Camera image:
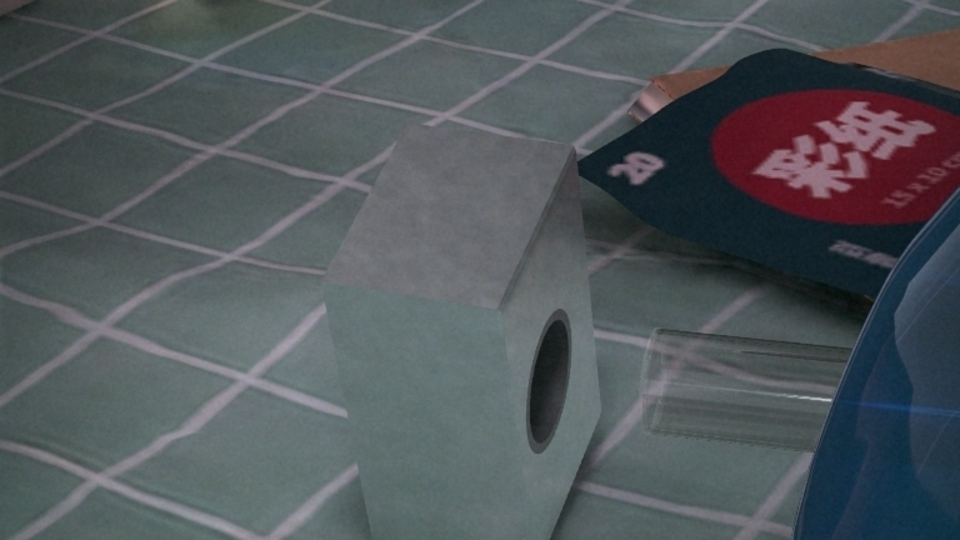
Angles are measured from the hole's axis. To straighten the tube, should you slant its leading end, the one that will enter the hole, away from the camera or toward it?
away

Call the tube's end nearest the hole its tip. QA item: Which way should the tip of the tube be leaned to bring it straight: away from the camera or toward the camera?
The tip should be leaned 1.8° away from the camera.

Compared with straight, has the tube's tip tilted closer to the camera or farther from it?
Closer to the camera.

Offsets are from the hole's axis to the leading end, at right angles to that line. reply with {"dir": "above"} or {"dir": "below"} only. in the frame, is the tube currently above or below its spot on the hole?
{"dir": "above"}

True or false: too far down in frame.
False

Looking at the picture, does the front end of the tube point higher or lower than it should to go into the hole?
lower
